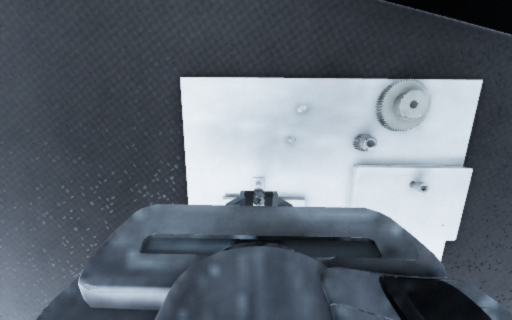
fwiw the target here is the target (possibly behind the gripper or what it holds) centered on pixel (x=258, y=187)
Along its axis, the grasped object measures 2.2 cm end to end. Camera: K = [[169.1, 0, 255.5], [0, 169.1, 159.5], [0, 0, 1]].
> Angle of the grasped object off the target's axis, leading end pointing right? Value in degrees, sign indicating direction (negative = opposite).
1
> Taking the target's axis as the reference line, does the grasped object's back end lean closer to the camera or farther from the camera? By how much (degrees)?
farther, 15°
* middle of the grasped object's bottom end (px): [258, 193]
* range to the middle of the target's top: 22.5 cm
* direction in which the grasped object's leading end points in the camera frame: [0.02, -0.43, 0.90]
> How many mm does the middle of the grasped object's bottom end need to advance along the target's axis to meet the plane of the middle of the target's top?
Unclear at this size: roughly 1 to 25 mm. A closer look would settle it.
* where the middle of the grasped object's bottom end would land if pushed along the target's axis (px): [258, 187]
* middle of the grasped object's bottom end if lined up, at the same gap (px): [258, 193]
